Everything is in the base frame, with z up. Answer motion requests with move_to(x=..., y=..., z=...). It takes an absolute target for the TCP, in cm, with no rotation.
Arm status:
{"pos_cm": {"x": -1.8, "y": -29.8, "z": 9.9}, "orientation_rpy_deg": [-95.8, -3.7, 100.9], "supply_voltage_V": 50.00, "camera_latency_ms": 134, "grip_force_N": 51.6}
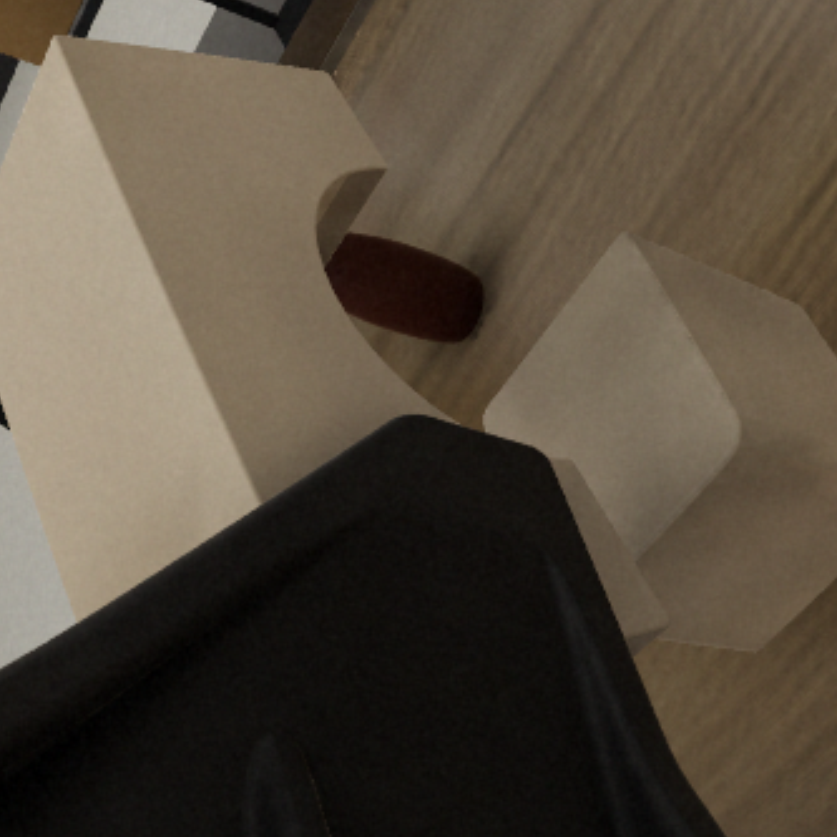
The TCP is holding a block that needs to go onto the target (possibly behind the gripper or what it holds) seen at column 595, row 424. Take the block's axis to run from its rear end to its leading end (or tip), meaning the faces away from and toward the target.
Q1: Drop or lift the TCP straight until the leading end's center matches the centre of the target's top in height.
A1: move_to(x=-1.8, y=-29.8, z=7.6)
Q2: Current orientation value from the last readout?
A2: [-95.8, -3.7, 100.9]
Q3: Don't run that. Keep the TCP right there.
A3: move_to(x=-1.8, y=-29.8, z=9.9)
